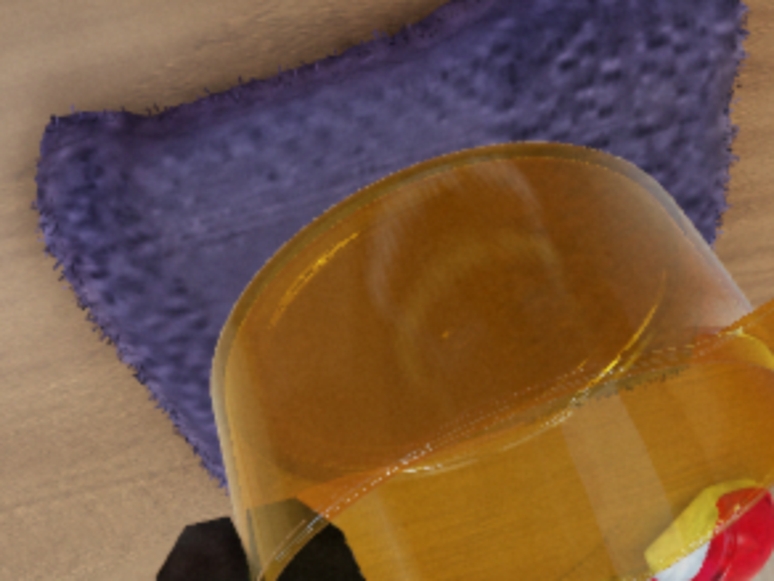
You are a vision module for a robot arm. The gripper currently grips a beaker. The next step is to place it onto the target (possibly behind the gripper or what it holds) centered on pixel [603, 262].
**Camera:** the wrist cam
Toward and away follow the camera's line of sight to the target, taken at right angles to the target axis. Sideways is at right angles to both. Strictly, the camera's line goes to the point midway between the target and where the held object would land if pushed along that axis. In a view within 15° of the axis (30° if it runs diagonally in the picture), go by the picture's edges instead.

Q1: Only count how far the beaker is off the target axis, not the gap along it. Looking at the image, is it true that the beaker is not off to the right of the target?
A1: Yes
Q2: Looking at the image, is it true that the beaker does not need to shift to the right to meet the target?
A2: No
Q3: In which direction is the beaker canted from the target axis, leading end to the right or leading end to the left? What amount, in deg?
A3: Right, 1°
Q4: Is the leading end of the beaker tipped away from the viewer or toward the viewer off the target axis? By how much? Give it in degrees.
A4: Toward, 1°
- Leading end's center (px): [456, 334]
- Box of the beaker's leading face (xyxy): [211, 135, 674, 470]
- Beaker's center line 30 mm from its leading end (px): [527, 494]
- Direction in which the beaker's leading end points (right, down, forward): [-0.24, -0.83, 0.51]
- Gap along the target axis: 3.0 mm
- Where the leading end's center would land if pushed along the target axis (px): [450, 320]
